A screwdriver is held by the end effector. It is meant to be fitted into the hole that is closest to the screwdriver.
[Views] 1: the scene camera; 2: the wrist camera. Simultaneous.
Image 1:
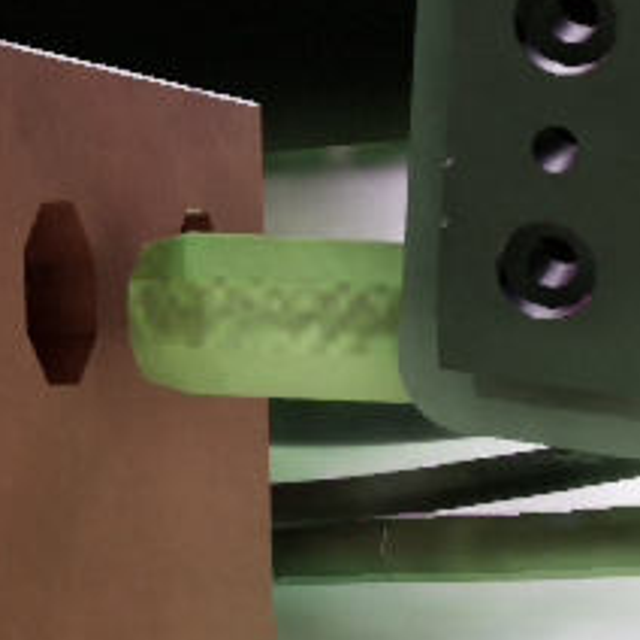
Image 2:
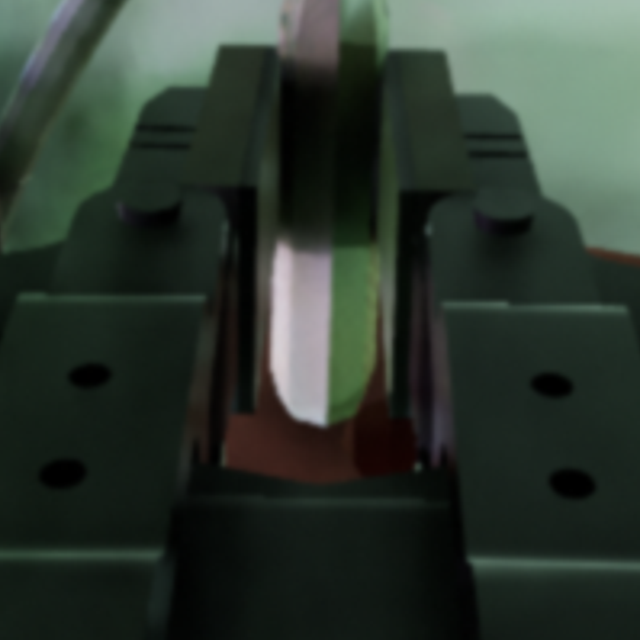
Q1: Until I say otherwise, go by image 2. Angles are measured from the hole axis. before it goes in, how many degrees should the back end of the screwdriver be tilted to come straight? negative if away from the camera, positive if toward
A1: +2°
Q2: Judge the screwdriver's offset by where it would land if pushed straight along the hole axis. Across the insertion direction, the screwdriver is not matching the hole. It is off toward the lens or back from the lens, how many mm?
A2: Back from the lens, 4 mm.
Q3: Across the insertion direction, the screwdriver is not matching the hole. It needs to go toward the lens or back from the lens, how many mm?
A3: Toward the lens, 4 mm.
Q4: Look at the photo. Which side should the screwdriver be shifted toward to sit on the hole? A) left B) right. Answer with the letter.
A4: B
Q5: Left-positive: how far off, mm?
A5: 9 mm
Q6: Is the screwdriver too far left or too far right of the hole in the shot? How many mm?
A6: Left, 9 mm
